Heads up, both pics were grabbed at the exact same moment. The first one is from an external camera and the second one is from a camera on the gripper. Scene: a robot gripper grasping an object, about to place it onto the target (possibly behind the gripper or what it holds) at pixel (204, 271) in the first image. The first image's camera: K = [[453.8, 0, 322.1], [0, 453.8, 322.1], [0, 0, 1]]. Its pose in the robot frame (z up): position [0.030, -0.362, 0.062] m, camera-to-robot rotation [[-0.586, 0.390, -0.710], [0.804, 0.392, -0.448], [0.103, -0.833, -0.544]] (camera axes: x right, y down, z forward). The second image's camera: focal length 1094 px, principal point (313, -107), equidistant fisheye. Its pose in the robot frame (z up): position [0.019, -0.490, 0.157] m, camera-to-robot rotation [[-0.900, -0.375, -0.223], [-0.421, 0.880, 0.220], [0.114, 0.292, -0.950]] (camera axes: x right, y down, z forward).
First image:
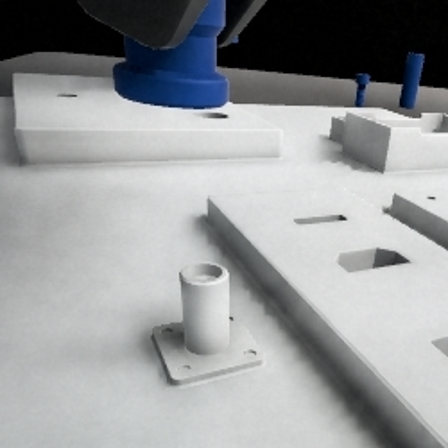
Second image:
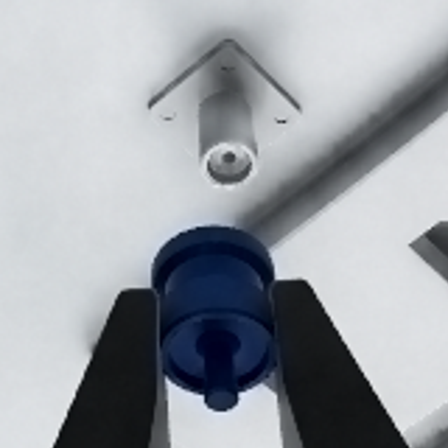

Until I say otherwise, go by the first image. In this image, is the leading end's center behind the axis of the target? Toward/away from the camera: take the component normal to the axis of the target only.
no
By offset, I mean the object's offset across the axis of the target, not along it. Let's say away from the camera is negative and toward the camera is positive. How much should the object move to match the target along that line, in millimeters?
-2.1 mm
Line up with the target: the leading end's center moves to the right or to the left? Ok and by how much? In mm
right, 3.1 mm
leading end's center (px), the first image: (173, 98)
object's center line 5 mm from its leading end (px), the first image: (171, 56)
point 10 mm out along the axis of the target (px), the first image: (201, 216)
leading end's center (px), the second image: (212, 271)
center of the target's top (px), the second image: (229, 165)
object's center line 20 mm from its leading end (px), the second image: (220, 387)
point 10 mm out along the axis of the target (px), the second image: (232, 204)
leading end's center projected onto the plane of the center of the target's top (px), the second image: (206, 155)
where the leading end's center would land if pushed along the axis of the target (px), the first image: (185, 278)
